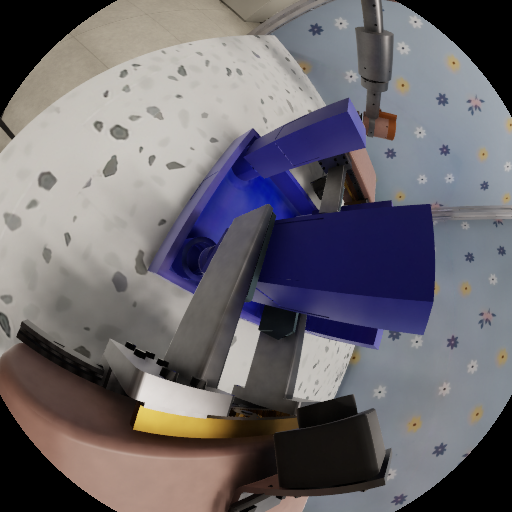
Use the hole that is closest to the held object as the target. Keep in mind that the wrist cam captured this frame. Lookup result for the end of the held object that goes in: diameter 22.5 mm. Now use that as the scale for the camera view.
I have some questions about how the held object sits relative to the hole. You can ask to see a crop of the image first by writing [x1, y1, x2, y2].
[150, 170, 320, 340]
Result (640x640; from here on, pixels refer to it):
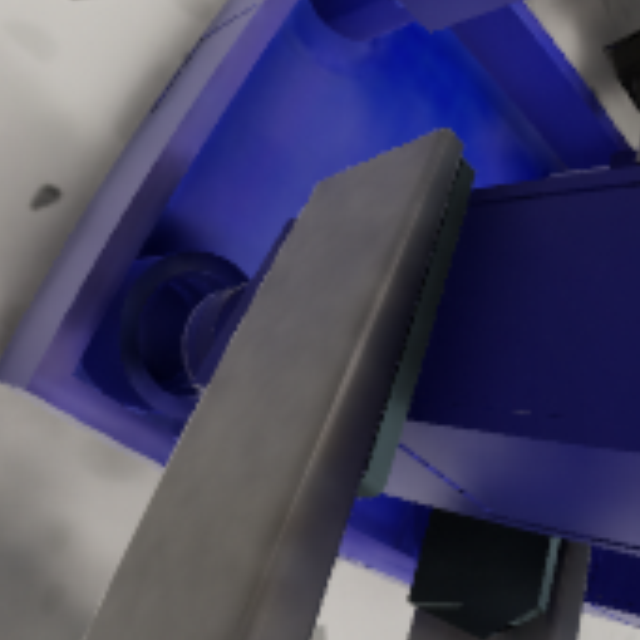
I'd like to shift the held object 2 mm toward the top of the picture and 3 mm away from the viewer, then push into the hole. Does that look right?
Not yet. That move goes the wrong way. Shift the held object 2 mm toward the top of the picture and 3 mm toward the viewer. Then push it straight in.
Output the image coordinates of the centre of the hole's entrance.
(197, 335)
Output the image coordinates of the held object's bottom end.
(229, 346)
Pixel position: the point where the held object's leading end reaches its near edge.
(178, 344)
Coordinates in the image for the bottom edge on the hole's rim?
(195, 401)
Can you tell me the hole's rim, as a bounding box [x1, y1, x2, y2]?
[137, 270, 252, 400]
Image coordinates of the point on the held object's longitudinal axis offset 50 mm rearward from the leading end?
(416, 359)
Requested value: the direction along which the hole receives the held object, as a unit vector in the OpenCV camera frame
[-0.68, 0.00, 0.74]
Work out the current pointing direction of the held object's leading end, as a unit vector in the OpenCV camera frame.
[-0.67, -0.01, 0.74]
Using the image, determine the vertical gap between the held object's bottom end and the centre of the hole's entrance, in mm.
8 mm
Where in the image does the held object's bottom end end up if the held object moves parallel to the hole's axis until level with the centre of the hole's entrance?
(208, 344)
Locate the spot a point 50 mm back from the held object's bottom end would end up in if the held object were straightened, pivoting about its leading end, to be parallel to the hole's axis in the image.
(418, 354)
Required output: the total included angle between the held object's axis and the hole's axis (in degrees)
1°
